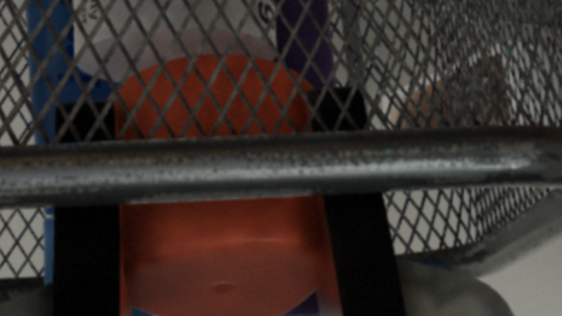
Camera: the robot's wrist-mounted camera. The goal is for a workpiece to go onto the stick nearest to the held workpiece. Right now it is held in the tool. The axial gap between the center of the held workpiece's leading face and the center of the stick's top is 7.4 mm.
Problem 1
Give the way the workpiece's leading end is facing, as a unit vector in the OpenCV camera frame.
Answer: [-0.08, -0.87, 0.49]
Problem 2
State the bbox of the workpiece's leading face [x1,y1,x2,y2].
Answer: [102, 52, 318, 164]
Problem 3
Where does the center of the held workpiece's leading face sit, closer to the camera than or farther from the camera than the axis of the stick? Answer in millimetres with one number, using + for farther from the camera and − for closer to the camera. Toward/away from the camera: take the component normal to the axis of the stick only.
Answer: -0.2
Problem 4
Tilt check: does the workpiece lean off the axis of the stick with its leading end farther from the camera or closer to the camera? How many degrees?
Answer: farther, 17°
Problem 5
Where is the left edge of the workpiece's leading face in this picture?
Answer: (102, 118)
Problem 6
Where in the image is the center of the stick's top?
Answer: (176, 59)
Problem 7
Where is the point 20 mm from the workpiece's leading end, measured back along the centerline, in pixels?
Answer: (220, 254)
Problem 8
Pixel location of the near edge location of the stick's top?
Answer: (173, 28)
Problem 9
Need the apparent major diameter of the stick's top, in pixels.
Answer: 202 px
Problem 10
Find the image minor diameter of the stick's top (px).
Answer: 58 px
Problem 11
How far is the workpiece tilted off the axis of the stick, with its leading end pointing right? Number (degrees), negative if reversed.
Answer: 0
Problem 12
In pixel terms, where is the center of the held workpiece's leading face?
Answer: (211, 112)
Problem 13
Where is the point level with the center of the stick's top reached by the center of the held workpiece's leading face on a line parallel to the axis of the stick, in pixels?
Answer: (208, 57)
